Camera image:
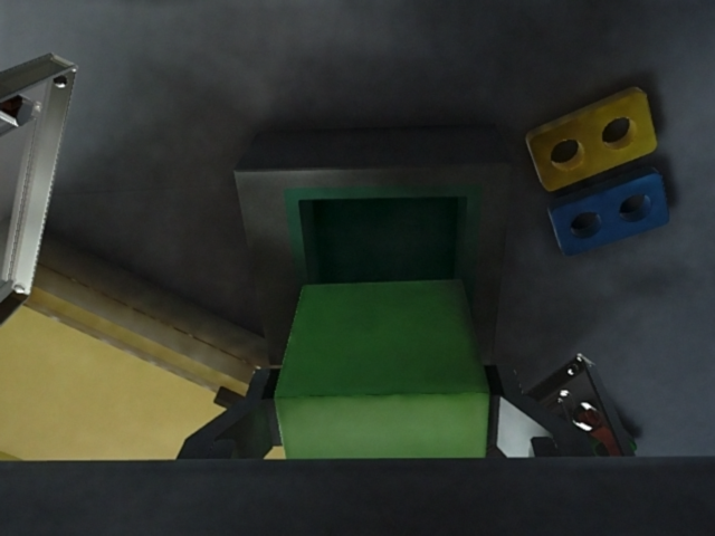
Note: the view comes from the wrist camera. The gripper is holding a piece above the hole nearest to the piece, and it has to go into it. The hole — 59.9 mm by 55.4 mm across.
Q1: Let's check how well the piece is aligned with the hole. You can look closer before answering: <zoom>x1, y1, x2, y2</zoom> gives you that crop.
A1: <zoom>130, 106, 560, 536</zoom>
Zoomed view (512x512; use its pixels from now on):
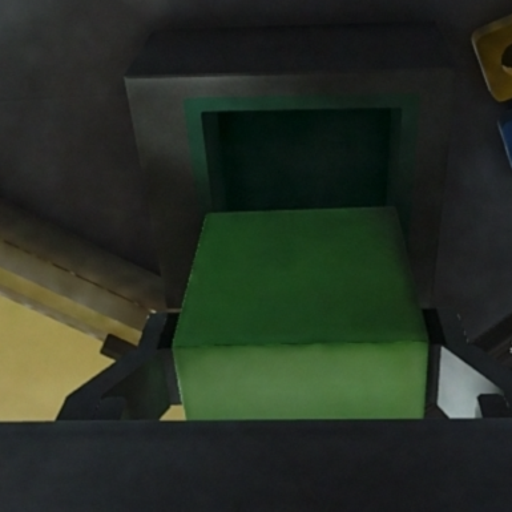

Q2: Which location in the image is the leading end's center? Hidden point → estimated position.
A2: [303, 279]

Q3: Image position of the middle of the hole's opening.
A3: [302, 188]

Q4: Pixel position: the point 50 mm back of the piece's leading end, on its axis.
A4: [303, 393]

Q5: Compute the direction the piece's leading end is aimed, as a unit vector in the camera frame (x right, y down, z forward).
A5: [0.04, -0.48, 0.88]

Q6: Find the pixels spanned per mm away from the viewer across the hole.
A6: 2.6

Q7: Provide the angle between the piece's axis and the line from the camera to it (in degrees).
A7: 36 deg

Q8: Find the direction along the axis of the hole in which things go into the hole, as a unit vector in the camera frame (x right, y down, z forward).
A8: [0.06, -0.54, 0.84]

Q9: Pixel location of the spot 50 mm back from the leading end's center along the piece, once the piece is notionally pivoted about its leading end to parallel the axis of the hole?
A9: [300, 402]

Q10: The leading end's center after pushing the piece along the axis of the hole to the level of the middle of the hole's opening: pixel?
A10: [304, 259]

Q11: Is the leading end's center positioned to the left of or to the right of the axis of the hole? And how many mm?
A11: right, 1.3 mm

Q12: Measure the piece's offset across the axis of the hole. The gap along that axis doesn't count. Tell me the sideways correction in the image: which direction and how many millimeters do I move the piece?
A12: Left, 1.3 mm

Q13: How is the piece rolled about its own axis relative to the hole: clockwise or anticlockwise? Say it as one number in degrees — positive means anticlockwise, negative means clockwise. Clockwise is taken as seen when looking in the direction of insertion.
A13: +1

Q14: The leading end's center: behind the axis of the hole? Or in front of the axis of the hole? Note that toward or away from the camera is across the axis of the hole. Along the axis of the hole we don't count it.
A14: behind

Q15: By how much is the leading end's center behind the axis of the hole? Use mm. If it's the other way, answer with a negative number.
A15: +29.1

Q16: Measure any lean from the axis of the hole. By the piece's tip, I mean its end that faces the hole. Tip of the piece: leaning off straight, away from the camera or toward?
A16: Away

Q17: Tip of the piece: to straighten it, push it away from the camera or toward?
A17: Toward

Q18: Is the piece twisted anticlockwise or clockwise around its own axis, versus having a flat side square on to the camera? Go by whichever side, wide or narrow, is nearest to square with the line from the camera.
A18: anticlockwise

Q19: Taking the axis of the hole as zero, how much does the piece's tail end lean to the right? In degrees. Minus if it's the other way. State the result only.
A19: +1

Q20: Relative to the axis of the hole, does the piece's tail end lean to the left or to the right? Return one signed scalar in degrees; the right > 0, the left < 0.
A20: +1
